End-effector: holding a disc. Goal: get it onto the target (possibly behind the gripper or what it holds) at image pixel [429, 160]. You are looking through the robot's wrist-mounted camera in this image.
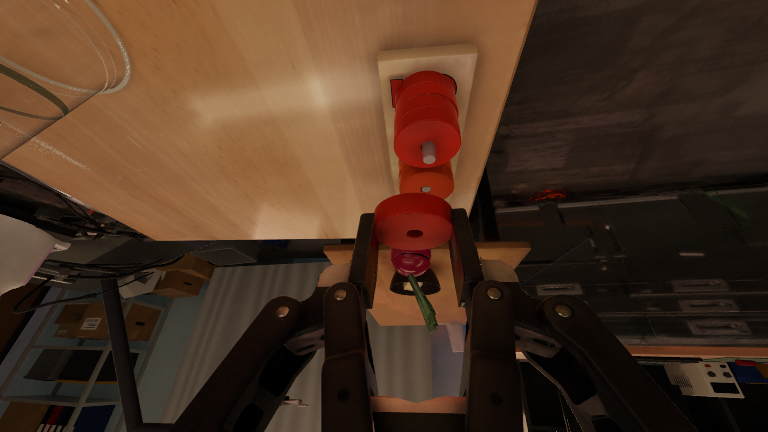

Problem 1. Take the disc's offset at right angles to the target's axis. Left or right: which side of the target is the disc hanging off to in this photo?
left
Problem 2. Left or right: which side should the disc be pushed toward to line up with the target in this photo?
right
